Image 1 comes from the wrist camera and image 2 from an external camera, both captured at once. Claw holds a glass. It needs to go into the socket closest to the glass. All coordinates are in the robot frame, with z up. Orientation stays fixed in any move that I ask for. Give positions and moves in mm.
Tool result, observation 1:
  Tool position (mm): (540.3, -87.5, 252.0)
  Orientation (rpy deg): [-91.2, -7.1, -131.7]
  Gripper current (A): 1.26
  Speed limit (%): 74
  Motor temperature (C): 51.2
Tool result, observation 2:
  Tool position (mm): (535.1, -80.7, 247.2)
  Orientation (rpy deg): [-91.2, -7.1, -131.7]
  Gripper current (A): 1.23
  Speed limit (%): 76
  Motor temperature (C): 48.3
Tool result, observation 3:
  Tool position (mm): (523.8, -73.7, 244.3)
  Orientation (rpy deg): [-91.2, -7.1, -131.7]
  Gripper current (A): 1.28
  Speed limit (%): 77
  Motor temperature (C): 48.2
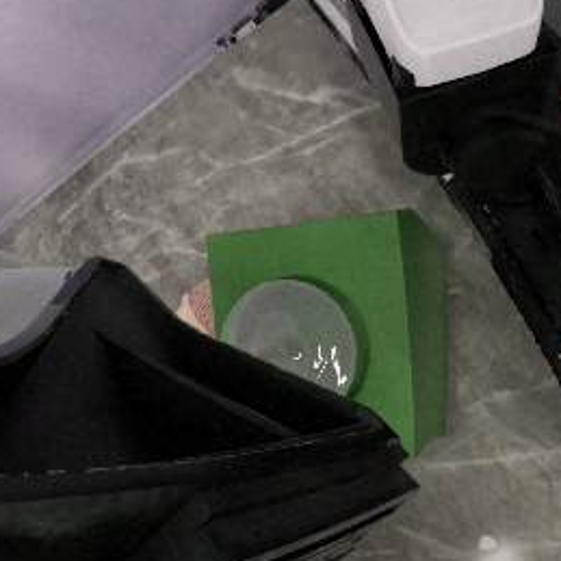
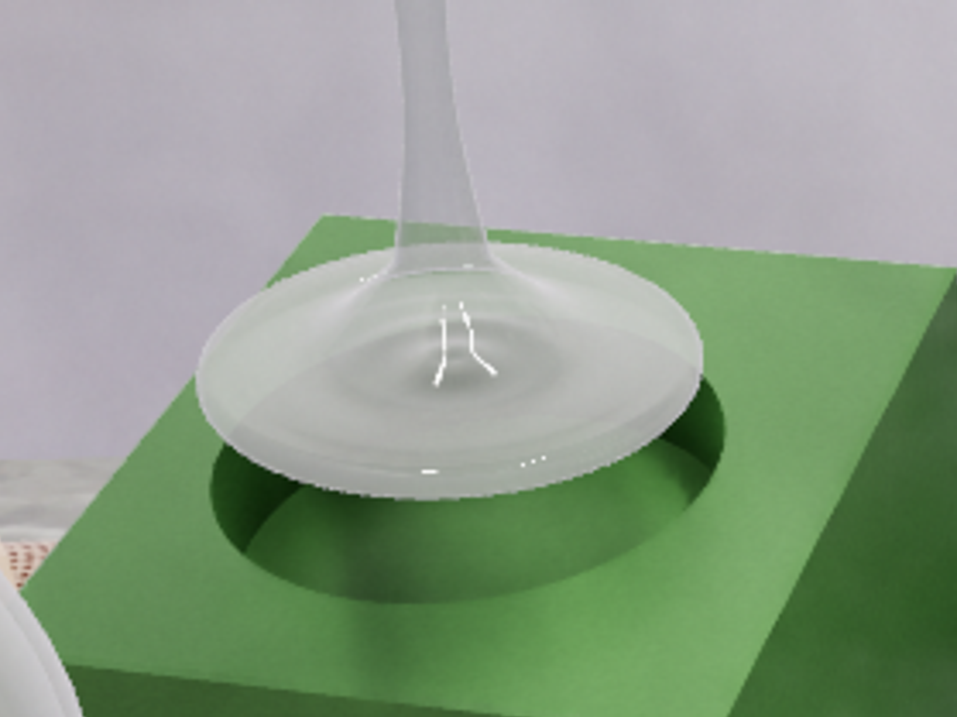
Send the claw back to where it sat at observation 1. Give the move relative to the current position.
(16.5, -13.8, 7.7)
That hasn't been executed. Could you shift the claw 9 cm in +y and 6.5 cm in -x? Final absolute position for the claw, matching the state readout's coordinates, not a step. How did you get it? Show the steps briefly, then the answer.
Now at (523.8, -73.7, 244.3)
Move by (-65.0, 90.0, 0.0)
x: 523.8 - 65.0 = 458.8
y: -73.7 + 90.0 = 16.3
z: 244.3 + 0.0 = 244.3
Answer: (458.8, 16.3, 244.3)
